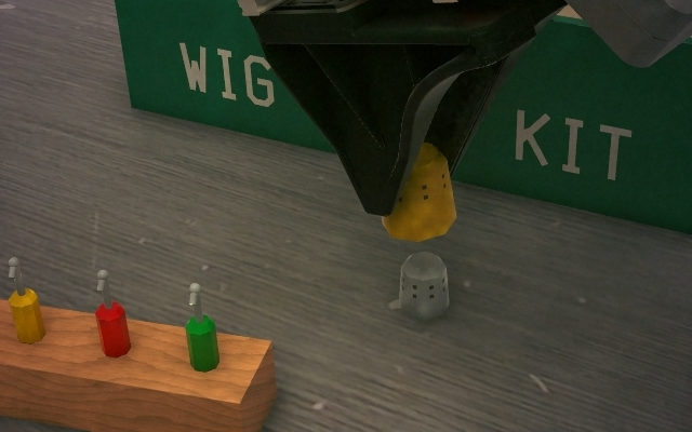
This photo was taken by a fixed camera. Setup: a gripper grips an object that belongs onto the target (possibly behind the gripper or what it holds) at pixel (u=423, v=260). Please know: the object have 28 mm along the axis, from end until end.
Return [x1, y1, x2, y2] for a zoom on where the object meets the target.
[300, 130, 490, 320]
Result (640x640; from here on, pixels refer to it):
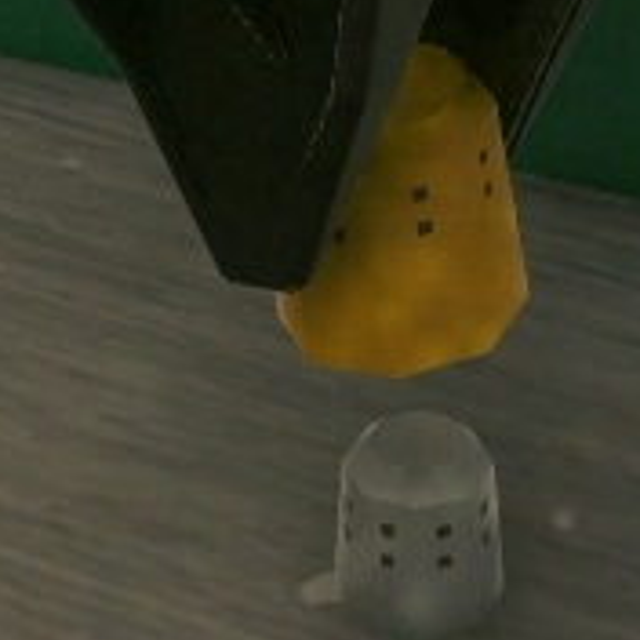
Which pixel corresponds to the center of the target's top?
[417, 439]
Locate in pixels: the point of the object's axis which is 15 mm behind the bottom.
[387, 190]
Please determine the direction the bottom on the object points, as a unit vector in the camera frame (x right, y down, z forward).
[0.14, 0.83, 0.54]
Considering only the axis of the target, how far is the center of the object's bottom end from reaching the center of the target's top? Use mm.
18.4 mm
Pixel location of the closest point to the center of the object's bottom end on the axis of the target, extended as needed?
[416, 301]
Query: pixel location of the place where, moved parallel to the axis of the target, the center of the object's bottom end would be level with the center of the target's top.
[404, 446]
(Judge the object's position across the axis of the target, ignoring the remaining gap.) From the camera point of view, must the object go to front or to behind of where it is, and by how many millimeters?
To behind, 1.3 mm
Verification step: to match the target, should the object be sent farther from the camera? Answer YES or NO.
YES
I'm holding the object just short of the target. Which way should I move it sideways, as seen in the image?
Right.
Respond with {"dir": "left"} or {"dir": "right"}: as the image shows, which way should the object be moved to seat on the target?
{"dir": "right"}
